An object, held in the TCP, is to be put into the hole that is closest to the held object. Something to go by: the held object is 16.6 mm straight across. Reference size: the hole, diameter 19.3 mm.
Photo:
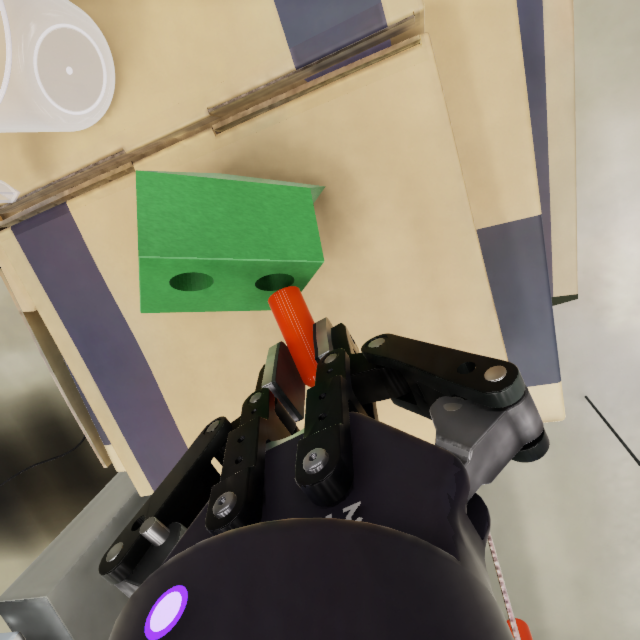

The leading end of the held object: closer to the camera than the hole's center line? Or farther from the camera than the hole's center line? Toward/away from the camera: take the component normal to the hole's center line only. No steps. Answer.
farther

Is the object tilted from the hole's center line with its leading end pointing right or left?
left

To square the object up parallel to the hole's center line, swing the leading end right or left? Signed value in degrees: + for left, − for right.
-14

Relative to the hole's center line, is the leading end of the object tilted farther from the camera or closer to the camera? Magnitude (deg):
farther, 1°

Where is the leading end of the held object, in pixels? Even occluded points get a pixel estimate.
(283, 295)

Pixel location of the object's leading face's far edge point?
(284, 301)

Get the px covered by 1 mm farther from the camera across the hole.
0.9

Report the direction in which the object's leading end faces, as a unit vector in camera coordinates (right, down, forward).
[-0.40, -0.86, 0.31]

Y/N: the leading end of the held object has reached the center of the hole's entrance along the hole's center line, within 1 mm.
no

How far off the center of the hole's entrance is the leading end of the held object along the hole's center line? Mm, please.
6.1 mm

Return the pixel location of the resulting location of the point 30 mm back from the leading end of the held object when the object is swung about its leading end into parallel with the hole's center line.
(292, 353)

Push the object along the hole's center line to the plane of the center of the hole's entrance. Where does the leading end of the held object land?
(281, 283)

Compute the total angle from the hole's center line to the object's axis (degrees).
14°
